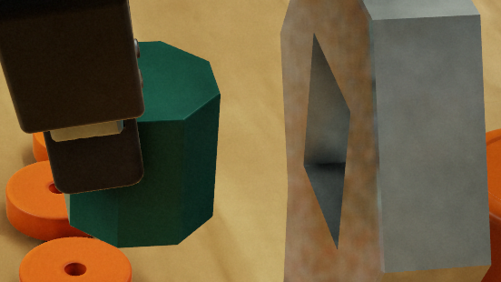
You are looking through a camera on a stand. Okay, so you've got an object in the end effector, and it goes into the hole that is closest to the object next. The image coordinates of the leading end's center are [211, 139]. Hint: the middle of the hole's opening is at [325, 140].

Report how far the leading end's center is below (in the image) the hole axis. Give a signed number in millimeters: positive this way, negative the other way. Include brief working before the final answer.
Leading end at [211, 139], hole at [325, 140]
Gap along the axis ≈ 29.2 mm
Pushed straight in, it lands at [322, 133]
Its miss has a component of 7.3 px up in the image
Scale that way ≈ 3.87 px/mm
Offset = 7.3 / 3.87 = 1.9 mm
=> -1.9

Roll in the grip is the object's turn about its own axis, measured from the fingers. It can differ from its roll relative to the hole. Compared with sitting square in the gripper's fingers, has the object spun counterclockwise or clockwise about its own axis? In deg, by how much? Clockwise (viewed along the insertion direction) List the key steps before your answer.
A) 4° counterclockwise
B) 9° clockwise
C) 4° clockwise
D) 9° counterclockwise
Across its leading end, its midline runs from [207, 200] to [215, 76]
Square in the fingers, that would run from [206, 193] to [217, 83]
So it's rolled about 9° counterclockwise
=> D

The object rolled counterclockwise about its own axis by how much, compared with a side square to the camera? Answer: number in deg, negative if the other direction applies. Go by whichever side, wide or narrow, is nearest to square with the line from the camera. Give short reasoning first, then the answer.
Across its leading end, its midline runs from [207, 200] to [215, 76]
Square to the camera, that would run from [215, 214] to [207, 65]
So it's rolled about 34° clockwise
=> -34

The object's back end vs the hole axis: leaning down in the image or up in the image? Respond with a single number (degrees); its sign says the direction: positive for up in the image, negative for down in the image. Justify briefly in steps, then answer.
Leading end at [211, 139]
10 mm back along its center line: [173, 142]
If it were straight, that would be at [173, 142]
The difference has a component of 0.2 px up in the image
At about 3.91 px/mm, that's 0.2 / 3.91 = 0.1 mm
Its back end leans asin(0.1 / 10) = 1° that way, so its leading end points down in the image
=> 1

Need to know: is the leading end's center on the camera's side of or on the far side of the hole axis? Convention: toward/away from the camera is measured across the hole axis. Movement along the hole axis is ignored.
Far side

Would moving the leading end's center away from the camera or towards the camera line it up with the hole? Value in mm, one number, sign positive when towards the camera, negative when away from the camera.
3.4

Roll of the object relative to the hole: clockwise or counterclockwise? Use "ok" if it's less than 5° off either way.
ok
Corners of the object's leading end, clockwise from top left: [209, 57], [222, 96], [214, 220], [201, 180]
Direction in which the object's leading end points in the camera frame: [0.98, -0.06, 0.19]
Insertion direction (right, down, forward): [0.98, -0.07, 0.18]
